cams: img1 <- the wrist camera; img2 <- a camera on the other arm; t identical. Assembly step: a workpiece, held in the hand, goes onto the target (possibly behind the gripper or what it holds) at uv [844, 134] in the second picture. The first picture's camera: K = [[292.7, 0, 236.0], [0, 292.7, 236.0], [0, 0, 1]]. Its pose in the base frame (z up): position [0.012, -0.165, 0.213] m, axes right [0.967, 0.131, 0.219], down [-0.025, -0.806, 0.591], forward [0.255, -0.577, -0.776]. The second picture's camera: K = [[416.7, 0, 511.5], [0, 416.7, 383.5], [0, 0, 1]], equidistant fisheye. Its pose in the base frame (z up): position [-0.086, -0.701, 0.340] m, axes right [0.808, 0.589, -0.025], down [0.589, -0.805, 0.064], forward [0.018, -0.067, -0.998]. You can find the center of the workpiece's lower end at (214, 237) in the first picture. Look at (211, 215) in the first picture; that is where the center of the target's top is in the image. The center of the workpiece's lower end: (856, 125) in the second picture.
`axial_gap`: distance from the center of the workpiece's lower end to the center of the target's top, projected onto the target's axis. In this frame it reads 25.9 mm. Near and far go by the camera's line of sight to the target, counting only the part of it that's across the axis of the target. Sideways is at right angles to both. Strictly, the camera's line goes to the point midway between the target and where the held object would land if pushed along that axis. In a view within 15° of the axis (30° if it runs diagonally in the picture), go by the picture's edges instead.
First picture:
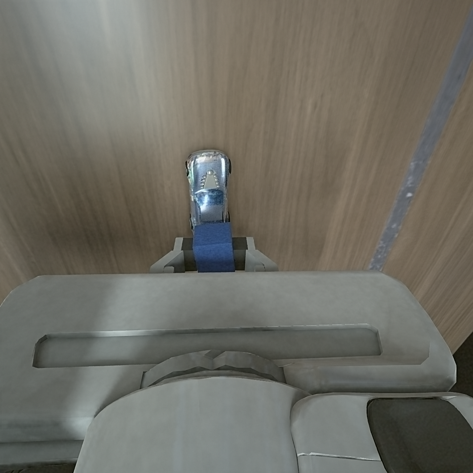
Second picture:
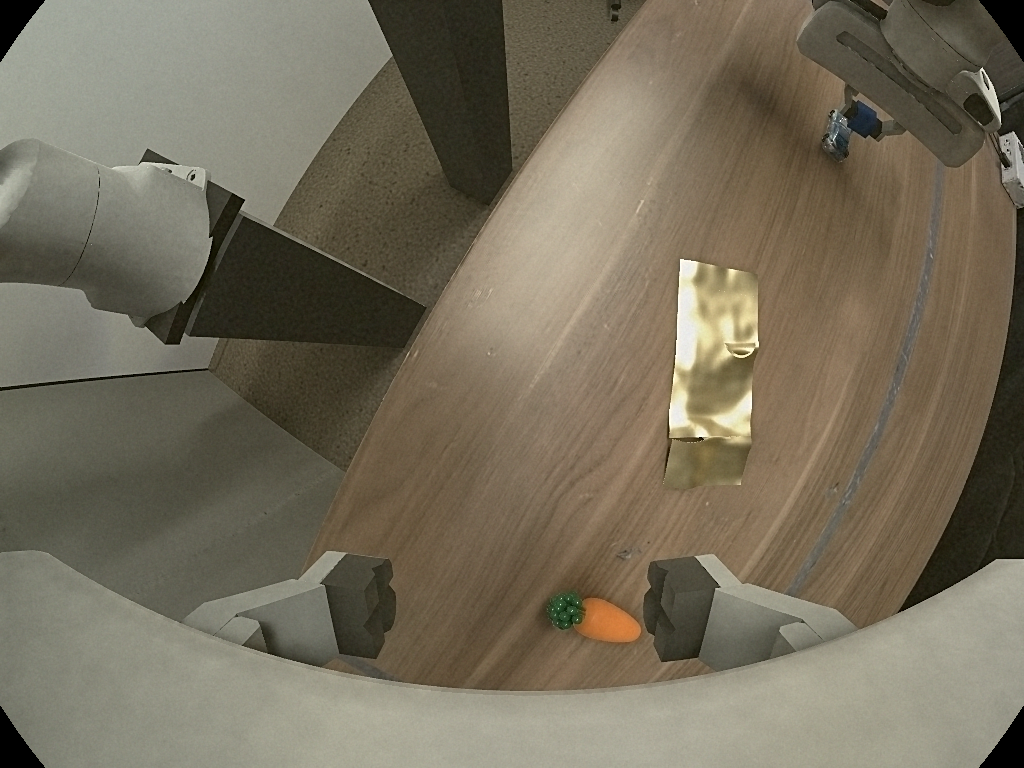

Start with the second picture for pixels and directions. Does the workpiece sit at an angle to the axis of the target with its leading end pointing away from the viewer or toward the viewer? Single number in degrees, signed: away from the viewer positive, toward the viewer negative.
2.7
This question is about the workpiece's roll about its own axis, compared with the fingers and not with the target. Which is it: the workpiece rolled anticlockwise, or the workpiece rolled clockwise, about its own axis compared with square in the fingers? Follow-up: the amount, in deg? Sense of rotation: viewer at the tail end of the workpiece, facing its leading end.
Anticlockwise, 6.5°
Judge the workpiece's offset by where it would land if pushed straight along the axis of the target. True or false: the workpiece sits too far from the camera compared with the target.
False
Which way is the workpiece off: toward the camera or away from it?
Toward the camera, 3 mm.
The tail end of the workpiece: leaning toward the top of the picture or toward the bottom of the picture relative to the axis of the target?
Up
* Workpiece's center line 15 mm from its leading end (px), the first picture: (214, 250)
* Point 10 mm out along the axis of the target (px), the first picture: (213, 222)
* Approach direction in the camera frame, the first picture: [-0.22, -0.59, 0.78]
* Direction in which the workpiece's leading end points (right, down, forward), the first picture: [-0.06, -0.58, 0.81]
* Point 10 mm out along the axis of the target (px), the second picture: (849, 131)
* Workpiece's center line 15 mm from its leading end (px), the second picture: (863, 118)
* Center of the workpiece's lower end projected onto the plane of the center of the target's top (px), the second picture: (842, 134)
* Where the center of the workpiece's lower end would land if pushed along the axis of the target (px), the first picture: (209, 218)
